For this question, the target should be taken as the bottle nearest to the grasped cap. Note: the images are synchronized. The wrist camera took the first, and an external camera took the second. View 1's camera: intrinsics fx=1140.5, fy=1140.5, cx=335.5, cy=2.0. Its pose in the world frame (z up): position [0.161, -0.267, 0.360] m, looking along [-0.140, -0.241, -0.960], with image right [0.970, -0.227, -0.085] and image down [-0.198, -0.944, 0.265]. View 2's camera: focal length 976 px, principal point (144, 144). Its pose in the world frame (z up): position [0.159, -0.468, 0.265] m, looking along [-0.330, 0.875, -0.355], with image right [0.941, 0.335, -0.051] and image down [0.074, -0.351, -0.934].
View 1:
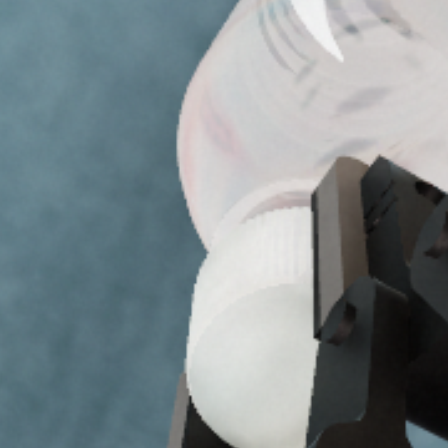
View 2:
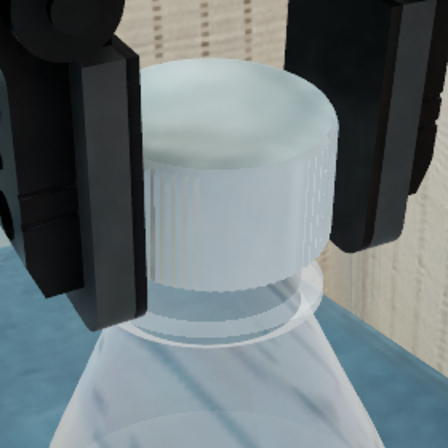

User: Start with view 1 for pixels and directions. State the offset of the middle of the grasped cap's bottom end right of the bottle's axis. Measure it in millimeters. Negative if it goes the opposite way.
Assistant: 0.3

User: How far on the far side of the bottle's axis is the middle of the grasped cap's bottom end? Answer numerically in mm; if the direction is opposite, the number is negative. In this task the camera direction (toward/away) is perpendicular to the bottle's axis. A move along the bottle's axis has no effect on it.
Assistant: -0.5

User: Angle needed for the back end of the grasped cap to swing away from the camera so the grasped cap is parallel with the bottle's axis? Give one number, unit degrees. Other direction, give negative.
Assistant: -4.9

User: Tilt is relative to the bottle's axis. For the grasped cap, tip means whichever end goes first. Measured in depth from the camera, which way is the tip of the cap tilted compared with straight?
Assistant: Toward the camera

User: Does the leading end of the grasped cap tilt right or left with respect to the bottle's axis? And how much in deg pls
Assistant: 7.5 degrees left

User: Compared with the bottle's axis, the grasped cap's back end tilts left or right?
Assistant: Right

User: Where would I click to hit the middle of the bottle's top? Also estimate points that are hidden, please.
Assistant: (306, 274)

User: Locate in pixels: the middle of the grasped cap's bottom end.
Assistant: (303, 299)

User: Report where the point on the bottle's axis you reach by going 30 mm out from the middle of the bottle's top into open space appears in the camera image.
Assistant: (282, 386)

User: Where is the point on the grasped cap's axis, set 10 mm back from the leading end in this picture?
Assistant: (303, 342)

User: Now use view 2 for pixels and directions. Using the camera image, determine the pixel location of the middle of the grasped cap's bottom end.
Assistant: (211, 219)

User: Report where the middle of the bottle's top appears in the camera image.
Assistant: (208, 273)

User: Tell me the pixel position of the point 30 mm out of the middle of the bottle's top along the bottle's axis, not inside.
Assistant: (202, 70)

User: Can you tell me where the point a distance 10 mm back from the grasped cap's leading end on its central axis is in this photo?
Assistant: (212, 157)

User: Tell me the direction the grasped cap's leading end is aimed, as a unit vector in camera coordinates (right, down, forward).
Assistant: [0.02, 0.87, 0.49]

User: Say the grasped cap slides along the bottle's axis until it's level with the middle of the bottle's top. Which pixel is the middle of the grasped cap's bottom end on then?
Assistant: (212, 272)

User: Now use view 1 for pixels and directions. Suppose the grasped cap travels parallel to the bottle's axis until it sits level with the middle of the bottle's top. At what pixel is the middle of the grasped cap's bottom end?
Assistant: (309, 272)

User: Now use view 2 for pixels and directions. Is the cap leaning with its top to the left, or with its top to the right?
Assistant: Top to the right

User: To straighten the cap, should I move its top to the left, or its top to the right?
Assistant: Top to the left

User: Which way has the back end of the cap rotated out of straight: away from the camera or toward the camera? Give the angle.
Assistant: Toward the camera, 8.6°
